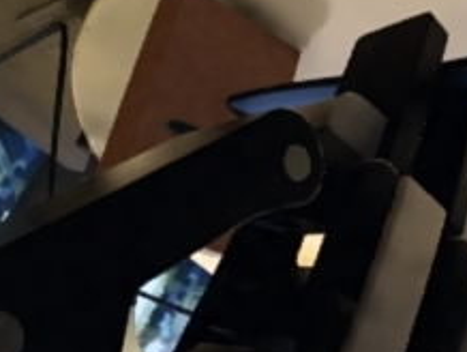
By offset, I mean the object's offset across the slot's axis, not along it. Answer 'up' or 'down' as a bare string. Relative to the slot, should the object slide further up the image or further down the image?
down
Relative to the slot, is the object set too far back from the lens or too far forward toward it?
Too far back from the lens, 2.5 mm.
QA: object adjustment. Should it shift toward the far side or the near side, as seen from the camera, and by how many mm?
Near side, 2.5 mm
